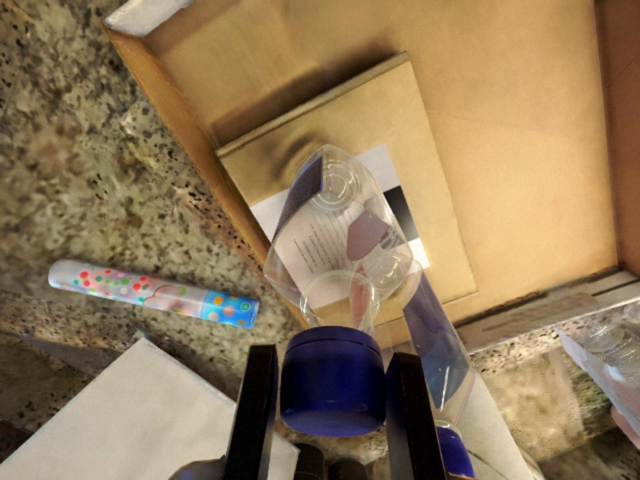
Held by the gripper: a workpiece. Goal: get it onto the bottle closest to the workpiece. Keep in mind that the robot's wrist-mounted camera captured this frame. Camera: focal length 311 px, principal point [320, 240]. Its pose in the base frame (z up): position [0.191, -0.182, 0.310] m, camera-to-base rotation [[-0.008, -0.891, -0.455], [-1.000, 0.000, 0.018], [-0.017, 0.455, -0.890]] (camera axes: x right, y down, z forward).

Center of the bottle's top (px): [341, 339]
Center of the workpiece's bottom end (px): [332, 348]
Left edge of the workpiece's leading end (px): [286, 348]
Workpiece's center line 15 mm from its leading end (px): [332, 398]
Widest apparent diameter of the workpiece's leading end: 93 px
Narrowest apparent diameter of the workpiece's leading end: 44 px
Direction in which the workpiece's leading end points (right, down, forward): [0.03, -0.70, 0.71]
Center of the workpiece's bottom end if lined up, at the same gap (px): [342, 356]
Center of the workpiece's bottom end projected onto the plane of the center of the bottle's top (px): [332, 331]
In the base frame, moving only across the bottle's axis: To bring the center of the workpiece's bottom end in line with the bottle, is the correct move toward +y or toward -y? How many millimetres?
3.2 mm -y
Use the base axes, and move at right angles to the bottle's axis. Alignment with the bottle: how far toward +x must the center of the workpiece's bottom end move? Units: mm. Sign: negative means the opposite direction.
-3.4
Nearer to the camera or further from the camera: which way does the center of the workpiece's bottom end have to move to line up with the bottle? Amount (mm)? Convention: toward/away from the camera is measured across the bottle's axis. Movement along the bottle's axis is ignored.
3.5 mm further
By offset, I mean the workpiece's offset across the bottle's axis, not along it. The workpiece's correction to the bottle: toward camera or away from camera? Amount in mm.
Away from camera, 3.5 mm.
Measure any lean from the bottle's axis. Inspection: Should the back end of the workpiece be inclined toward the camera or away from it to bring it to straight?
The back end should be inclined 17° toward the camera.
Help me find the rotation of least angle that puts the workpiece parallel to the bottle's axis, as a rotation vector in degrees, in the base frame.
[1, 18, 0]
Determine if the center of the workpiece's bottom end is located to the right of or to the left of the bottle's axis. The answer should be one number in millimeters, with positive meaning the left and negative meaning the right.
3.0
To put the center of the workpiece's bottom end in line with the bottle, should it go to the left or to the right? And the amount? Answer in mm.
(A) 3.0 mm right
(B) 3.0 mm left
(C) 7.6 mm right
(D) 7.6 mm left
A
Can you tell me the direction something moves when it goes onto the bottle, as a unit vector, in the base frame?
[0.00, 0.00, -1.00]
